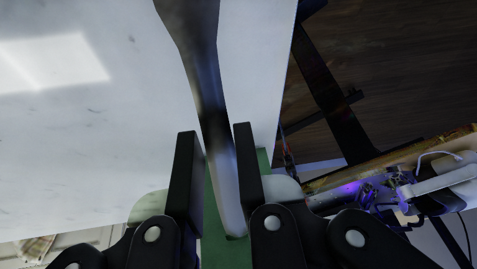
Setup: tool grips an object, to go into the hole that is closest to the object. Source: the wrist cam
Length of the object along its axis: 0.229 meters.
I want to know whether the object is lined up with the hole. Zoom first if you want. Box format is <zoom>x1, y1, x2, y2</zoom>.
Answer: <zoom>180, 149, 300, 269</zoom>
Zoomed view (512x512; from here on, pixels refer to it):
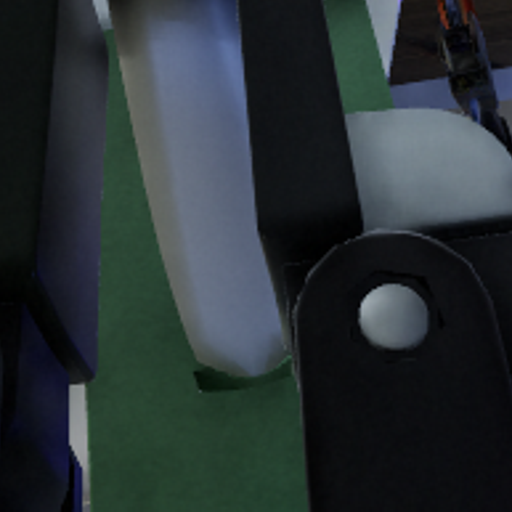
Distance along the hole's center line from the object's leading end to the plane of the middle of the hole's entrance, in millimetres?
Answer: Can't tell exactly when looking along the axis: about 23 to 43 mm. A look from the side would help.
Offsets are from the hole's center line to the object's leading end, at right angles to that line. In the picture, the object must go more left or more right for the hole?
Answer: More left
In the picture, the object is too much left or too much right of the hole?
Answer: Too much right
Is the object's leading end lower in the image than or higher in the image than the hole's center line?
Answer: Lower
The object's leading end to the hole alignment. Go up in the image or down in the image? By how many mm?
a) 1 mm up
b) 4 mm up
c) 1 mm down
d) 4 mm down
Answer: b
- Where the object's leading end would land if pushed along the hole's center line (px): [258, 401]
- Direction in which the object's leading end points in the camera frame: [0.12, 0.79, 0.60]
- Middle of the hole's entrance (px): [244, 375]
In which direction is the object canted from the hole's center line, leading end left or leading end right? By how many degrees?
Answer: 5° right
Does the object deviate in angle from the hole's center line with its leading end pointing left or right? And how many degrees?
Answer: 5° right
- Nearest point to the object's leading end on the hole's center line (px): [237, 339]
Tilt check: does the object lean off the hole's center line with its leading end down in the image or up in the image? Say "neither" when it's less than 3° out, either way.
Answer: Down
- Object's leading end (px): [253, 368]
